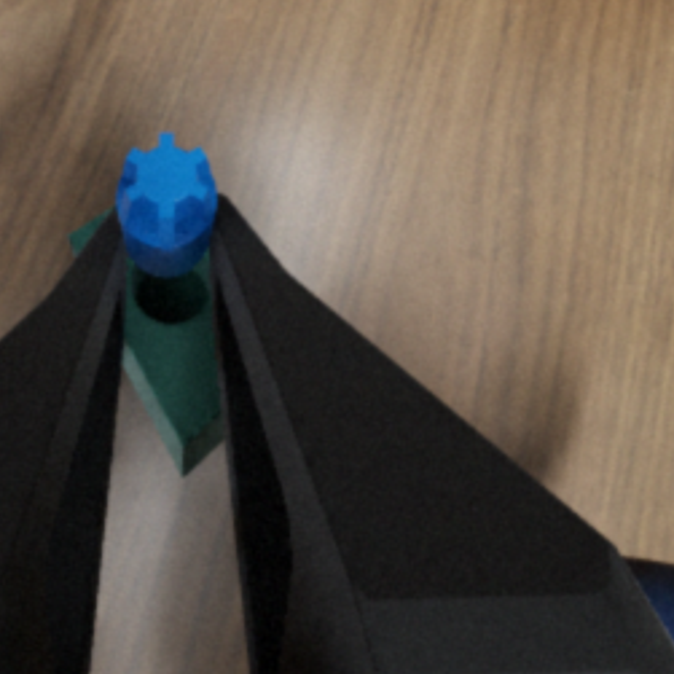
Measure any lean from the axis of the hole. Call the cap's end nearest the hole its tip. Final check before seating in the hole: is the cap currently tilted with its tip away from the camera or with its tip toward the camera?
It is tilted with its tip 7° away from the camera.
